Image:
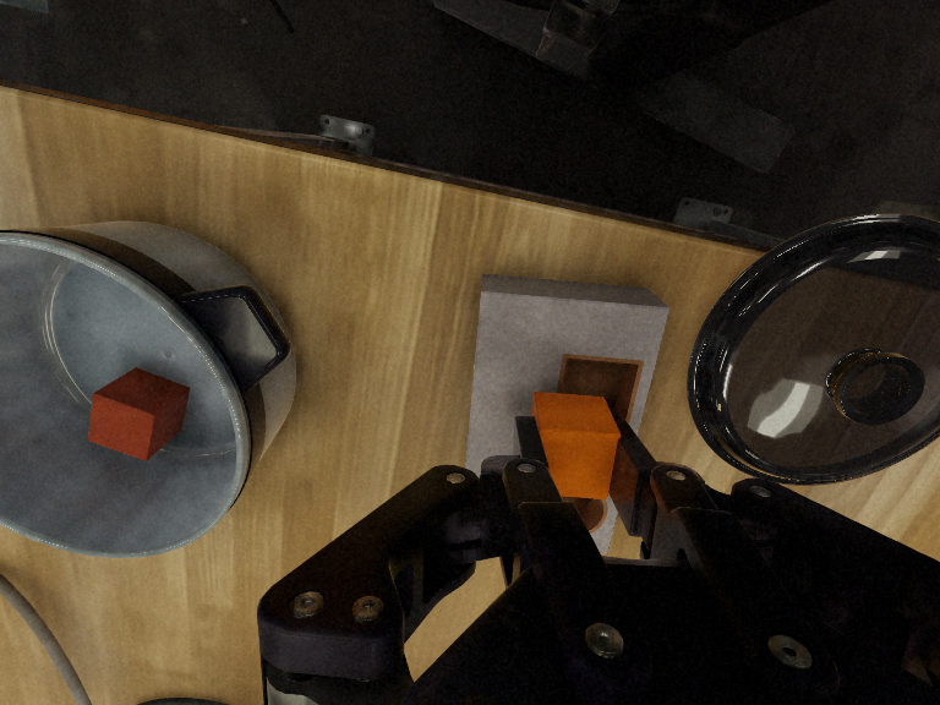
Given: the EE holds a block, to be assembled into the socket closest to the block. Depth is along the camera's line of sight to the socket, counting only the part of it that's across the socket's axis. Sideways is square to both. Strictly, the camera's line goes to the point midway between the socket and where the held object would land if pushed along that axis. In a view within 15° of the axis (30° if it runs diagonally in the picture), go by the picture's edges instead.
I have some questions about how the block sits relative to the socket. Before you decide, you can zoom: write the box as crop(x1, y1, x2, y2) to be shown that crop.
crop(440, 300, 670, 530)
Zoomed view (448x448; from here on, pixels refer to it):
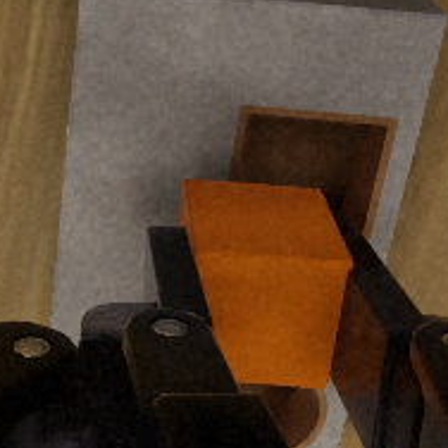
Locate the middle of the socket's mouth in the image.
(305, 182)
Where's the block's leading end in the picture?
(242, 242)
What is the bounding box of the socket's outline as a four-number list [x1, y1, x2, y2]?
[227, 113, 388, 247]
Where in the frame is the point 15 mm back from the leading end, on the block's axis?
(254, 285)
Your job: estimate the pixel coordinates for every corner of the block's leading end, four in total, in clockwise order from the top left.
(183, 177), (321, 187), (298, 304), (168, 294)
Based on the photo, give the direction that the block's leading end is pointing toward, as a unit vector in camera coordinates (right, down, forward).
[0.05, -0.38, 0.92]
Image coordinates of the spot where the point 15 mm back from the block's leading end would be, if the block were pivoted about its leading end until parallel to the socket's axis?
(254, 286)
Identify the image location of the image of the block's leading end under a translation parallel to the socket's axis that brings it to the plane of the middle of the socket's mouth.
(236, 217)
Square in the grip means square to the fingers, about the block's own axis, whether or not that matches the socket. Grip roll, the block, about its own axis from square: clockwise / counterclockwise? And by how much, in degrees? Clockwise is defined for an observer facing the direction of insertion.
Clockwise, 1.6°
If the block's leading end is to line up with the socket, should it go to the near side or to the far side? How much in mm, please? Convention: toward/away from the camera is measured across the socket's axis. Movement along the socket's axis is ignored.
Near side, 3.0 mm
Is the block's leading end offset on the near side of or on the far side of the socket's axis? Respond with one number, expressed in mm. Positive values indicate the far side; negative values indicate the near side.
3.0
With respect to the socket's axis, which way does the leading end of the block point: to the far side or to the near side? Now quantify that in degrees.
Far side, 0.4°
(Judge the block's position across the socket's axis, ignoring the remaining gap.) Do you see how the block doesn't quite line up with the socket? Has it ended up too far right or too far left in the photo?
It's ended up too far left.
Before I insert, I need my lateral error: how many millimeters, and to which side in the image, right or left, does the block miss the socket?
15.3 mm, left
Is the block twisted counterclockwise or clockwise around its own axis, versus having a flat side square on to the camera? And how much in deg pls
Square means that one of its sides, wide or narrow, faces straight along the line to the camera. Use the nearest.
Clockwise, 20.3°
